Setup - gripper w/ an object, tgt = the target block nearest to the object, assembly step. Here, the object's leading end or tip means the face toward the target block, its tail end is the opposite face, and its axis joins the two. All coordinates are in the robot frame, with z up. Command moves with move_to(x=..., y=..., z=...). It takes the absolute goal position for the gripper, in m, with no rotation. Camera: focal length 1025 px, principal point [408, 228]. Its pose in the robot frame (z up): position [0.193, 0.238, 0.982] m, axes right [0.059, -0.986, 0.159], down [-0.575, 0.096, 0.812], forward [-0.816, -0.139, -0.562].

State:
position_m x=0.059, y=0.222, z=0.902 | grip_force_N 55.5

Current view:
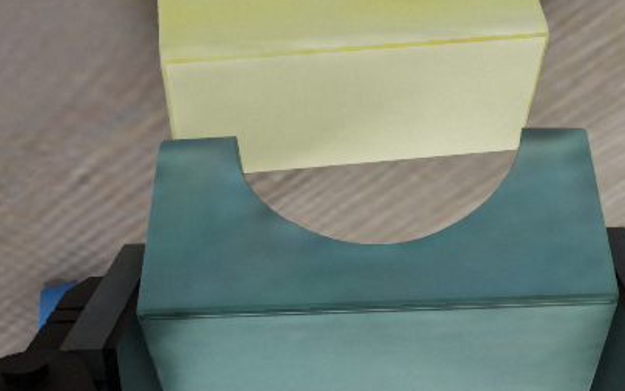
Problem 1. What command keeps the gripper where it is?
move_to(x=0.059, y=0.222, z=0.902)

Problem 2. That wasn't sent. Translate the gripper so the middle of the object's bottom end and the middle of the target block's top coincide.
move_to(x=0.059, y=0.222, z=0.884)

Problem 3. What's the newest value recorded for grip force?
55.5 N
